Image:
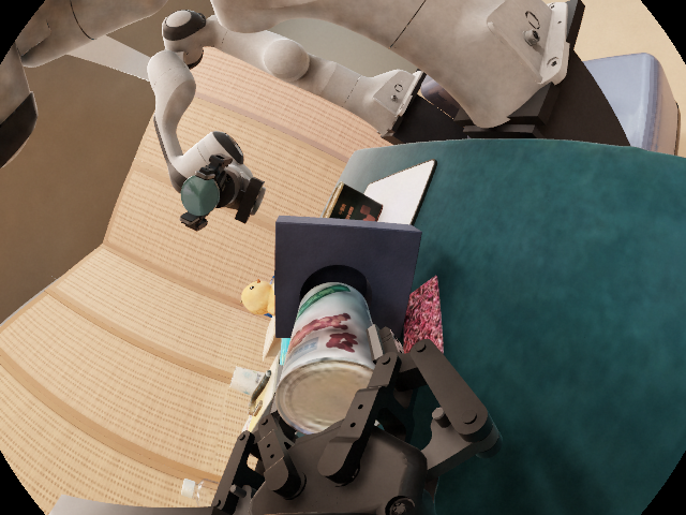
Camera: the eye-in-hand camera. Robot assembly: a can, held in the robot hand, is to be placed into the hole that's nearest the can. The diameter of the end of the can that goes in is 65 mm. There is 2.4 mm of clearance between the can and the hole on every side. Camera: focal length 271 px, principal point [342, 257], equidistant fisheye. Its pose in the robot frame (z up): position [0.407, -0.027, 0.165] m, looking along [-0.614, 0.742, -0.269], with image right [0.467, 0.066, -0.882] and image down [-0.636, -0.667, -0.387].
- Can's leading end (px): [333, 315]
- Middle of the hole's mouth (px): [336, 299]
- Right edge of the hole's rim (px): [371, 291]
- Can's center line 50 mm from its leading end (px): [333, 344]
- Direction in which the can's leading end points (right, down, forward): [-0.03, -0.25, 0.97]
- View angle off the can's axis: 26°
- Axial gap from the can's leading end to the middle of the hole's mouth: 13 mm
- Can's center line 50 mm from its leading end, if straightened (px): [340, 349]
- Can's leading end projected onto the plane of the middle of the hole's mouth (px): [332, 308]

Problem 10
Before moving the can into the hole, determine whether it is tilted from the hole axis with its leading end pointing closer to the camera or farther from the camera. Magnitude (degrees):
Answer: Farther, 6°

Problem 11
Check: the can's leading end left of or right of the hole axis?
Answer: Left

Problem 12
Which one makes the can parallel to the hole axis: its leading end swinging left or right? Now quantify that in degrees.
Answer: Left, 5°

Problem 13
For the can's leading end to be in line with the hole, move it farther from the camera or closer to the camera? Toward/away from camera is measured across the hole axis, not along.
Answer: Closer

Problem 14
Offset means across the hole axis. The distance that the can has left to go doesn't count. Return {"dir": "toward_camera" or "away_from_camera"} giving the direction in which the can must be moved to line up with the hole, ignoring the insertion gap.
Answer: {"dir": "toward_camera"}

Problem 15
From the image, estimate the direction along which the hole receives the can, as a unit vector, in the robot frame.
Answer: [-0.43, 0.90, 0.00]

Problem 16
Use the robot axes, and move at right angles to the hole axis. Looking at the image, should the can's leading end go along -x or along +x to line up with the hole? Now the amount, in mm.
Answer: +x, 9 mm

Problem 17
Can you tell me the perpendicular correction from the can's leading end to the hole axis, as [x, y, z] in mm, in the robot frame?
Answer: [9.5, 4.5, 0.9]
